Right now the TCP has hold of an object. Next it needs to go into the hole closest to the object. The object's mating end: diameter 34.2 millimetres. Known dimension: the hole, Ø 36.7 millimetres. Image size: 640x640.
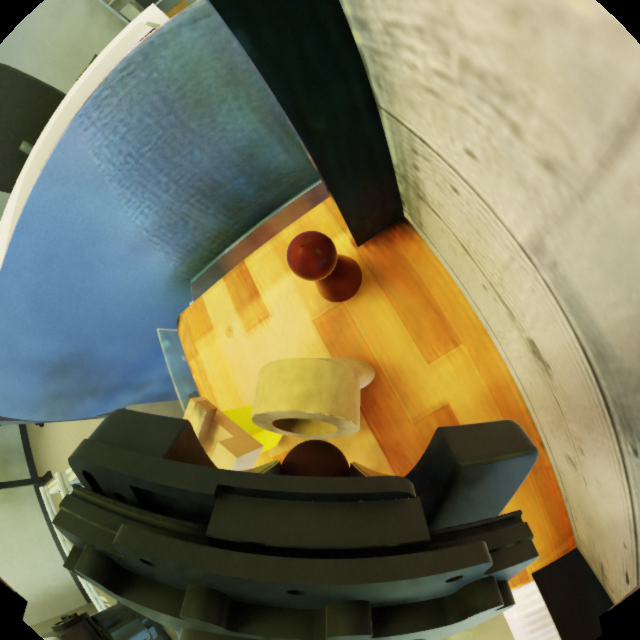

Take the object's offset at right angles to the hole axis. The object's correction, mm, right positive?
-8.1 mm
